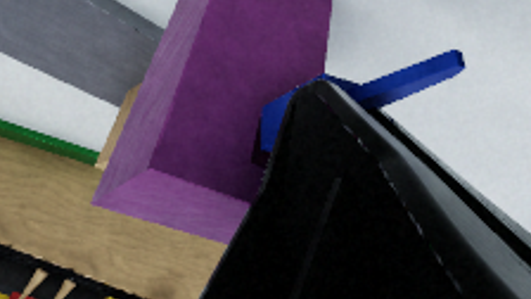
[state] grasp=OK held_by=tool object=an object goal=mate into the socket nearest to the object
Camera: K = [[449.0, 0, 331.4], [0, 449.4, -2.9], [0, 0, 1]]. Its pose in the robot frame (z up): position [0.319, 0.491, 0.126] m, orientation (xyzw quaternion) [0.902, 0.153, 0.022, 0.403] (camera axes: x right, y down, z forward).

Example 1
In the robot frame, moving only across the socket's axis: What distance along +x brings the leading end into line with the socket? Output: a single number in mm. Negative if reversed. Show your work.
Move toward the bottom of the picture ≈ 3.6 mm, along [0.60, -0.26, 0.76]
Move to the far side ≈ 0.1 mm, along [0.70, -0.30, -0.65]
x: 3.6 × 0.6 + 0.1 × 0.7 = 2.2 mm
Final answer: +2.2

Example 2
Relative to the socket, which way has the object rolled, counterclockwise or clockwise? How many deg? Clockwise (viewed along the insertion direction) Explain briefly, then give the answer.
Across its leading end, its midline runs from [281, 111] to [281, 153]
Matched to the socket, that would run from [285, 112] to [278, 152]
So it's rolled about 12° counterclockwise
Final answer: Counterclockwise, 12°

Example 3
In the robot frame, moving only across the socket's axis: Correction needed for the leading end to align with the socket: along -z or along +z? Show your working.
Move toward the bottom of the picture ≈ 3.6 mm, along [0.60, -0.26, 0.76]
Move to the far side ≈ 0.1 mm, along [0.70, -0.30, -0.65]
z: 3.6 × 0.76 + 0.1 × -0.65 = 2.7 mm
Final answer: +z

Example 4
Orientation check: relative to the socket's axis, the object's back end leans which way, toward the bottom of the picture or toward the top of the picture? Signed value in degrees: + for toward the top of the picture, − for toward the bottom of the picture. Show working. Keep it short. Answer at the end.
Leading end at [281, 131]
50 mm back along its center line: [418, 67]
If it were straight, that would be at [417, 62]
The difference has a component of 4.7 px toward the bottom of the picture
At about 4.77 px/mm, that's 4.7 / 4.77 = 1.0 mm
Its back end leans asin(1.0 / 50) = 1° that way, so its leading end points toward the top of the picture
Final answer: -1

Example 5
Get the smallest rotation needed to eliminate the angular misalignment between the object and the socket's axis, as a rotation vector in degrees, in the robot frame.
[-1, 0, 0]

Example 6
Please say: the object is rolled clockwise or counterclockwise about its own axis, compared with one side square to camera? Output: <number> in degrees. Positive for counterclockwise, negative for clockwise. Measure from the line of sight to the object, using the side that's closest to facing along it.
-29

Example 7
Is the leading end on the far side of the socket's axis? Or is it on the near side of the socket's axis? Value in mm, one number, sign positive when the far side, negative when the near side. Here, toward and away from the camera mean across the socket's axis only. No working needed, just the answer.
-0.1

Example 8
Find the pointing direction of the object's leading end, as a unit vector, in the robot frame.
[-0.41, -0.91, -0.02]

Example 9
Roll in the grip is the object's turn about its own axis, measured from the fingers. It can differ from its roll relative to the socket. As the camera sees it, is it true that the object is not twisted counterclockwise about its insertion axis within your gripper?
No
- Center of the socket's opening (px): [279, 147]
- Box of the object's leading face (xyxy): [260, 106, 302, 156]
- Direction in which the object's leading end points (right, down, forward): [-0.65, 0.46, 0.61]
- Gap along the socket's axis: 3.9 mm
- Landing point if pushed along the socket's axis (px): [273, 135]
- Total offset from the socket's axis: 3.6 mm
